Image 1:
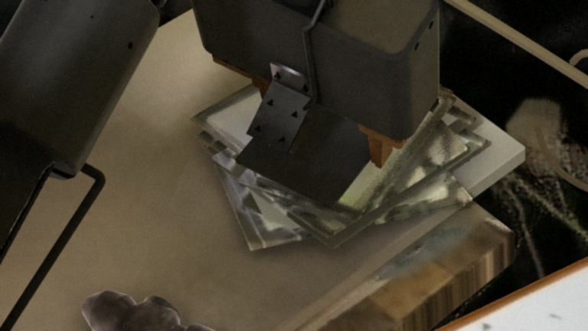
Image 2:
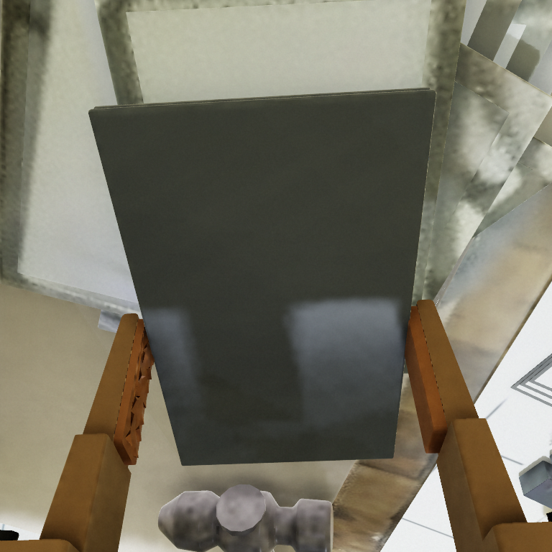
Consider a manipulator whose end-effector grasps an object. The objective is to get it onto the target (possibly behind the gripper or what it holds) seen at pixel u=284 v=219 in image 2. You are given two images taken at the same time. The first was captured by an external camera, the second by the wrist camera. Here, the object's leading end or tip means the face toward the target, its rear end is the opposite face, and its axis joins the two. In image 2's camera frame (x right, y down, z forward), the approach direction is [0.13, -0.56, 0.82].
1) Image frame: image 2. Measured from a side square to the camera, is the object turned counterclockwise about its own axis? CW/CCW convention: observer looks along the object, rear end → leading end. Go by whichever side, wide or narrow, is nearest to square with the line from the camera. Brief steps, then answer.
Across its leading end, its midline runs from (147, 324) to (407, 313)
Square to the camera, that would run from (146, 319) to (407, 318)
So it's rolled about 3° counterclockwise
=> Yes
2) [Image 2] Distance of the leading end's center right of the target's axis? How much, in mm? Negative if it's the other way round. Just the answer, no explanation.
+3.8
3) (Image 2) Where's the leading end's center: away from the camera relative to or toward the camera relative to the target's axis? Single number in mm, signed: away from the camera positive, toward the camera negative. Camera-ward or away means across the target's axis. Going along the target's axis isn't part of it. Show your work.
Image 2: leading end at (276, 319), target at (284, 219)
Image 1: leading end at (333, 123), target at (348, 137)
Let g be the gap along the axis, d the offset away from image 2's camera, and s the offset to the right in image 2
s ≈ 3.8 mm
In image 2 it looks 25.1 mm out along the axis: 0.49 g + 0.87 d - 0.02 s = 25.1
In image 1 it looks 9.1 mm out along the axis: 0.72 g - 0.46 d - 0.52 s = 9.1
Solving: g = 24.9 mm, d = 14.9 mm
=> +14.9
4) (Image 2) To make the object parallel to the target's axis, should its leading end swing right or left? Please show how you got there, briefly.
Leading end at (276, 319)
10 mm back along its center line: (276, 345)
If it were straight, that would be at (271, 344)
The difference has a component of 5.7 px right
At about 4.13 px/mm, that's 5.7 / 4.13 = 1.4 mm
Its rear end leans asin(1.4 / 10) = 8° that way, so its leading end points left
=> Right
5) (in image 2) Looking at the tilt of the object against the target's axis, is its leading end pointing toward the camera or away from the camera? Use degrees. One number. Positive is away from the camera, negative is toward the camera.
0
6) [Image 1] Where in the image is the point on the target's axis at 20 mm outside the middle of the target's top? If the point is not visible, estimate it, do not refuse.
(346, 113)
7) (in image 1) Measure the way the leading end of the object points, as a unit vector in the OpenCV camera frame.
[-0.01, 0.64, 0.77]
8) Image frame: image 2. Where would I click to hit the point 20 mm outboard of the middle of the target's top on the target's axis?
(275, 258)
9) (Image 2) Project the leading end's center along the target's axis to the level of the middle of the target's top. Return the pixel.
(288, 266)
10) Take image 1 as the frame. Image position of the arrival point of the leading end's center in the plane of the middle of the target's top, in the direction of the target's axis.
(335, 153)
